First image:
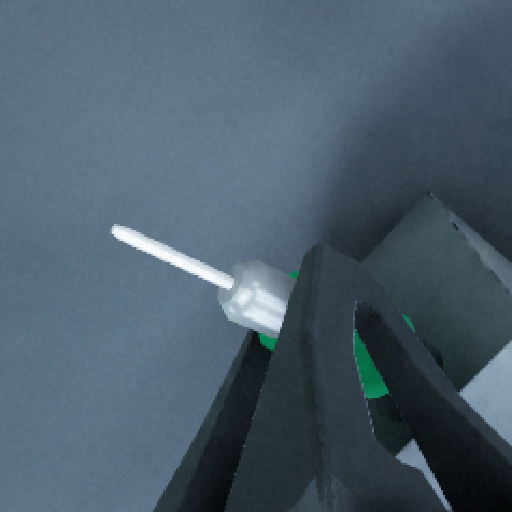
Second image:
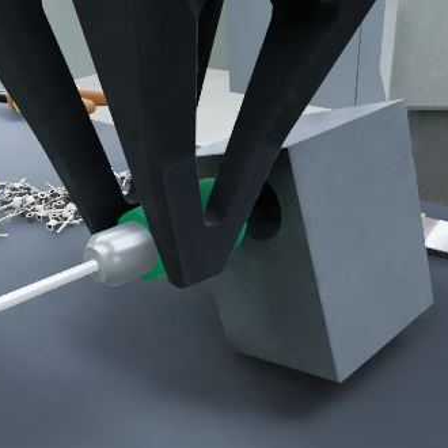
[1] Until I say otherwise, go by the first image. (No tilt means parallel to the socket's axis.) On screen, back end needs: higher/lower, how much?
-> Higher, 7°
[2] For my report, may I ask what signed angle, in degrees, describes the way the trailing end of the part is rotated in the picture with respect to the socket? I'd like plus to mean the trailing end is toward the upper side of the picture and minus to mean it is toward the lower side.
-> -7°
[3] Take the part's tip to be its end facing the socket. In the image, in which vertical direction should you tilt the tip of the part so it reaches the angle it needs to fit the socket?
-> Down
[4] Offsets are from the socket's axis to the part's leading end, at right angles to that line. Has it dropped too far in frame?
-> No
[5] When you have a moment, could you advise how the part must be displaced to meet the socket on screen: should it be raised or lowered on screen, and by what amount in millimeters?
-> Lowered, 2 mm
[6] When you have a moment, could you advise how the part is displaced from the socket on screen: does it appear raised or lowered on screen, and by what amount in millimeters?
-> Raised, 2 mm
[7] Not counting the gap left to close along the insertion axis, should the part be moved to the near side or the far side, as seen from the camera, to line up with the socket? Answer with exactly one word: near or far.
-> far
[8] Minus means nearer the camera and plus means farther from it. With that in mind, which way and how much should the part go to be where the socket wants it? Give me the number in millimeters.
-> +2 mm
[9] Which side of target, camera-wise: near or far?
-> Near.
